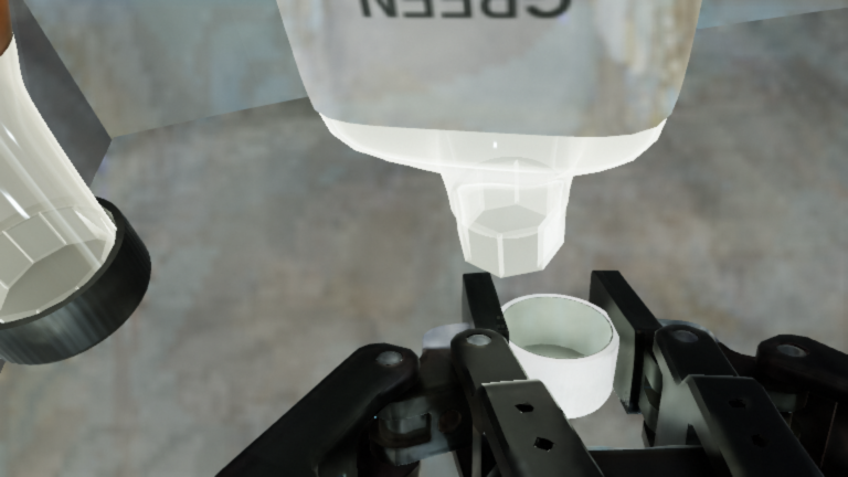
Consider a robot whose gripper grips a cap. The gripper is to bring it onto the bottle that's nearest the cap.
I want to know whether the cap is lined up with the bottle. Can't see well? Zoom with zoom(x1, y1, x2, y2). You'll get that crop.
zoom(390, 130, 710, 450)
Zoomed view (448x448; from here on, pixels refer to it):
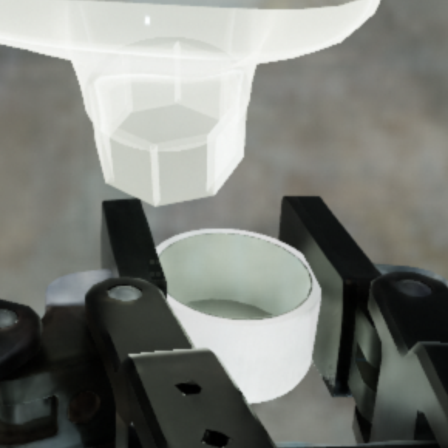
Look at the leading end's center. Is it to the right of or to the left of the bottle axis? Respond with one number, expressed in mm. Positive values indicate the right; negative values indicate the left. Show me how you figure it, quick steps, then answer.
Leading end at (232, 272), bottle at (167, 149)
Gap along the axis ≈ 19.1 mm
Pushed straight on, it lands at (236, 204)
Its miss has a component of 68.8 px to the right
Scale that way ≈ 6.18 px/mm
Offset = 68.8 / 6.18 = 11.1 mm
Answer: 11.1
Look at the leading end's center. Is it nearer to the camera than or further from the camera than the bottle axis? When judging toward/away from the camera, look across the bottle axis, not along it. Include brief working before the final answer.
Leading end at (232, 272), bottle at (167, 149)
Gap along the axis ≈ 19.1 mm
Pushed straight on, it lands at (236, 204)
Its miss has a component of 54.3 px nearer to the camera
Scale that way ≈ 4.62 px/mm
Offset = 54.3 / 4.62 = 11.8 mm
Answer: nearer
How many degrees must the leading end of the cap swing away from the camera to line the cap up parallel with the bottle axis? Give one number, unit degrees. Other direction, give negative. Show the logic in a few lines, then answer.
Leading end at (232, 272)
10 mm back along its center line: (227, 319)
If it were straight, that would be at (230, 303)
The difference has a component of 18.1 px nearer to the camera
At about 4.76 px/mm, that's 18.1 / 4.76 = 3.8 mm
Its tail end leans asin(3.8 / 10) = 22° that way, so its leading end points further from the camera
Answer: -22
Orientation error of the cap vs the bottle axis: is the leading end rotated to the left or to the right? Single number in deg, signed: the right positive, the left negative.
3
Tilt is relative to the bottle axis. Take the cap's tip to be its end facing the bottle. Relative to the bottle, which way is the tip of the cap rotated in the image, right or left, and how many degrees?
Right, 3 degrees
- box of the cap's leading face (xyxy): [145, 228, 322, 326]
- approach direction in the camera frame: [-0.12, -0.67, -0.73]
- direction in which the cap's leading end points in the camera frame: [-0.01, -0.90, -0.43]
